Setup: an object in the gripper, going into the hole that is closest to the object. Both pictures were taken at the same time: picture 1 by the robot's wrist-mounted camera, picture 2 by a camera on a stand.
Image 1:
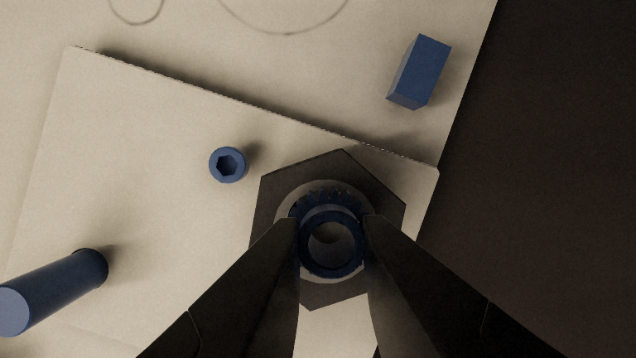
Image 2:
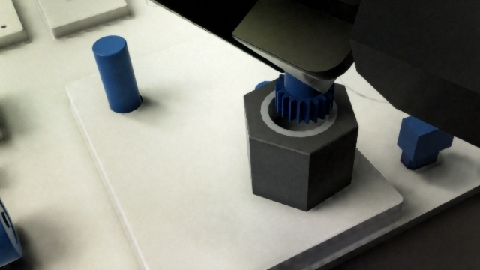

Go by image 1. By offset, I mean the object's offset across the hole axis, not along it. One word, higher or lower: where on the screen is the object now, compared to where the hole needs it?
higher
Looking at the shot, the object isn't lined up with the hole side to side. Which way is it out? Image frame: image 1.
Right
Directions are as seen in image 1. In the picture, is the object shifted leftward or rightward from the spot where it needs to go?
It's shifted rightward.
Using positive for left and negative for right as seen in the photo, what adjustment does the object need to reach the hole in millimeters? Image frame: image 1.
+1 mm
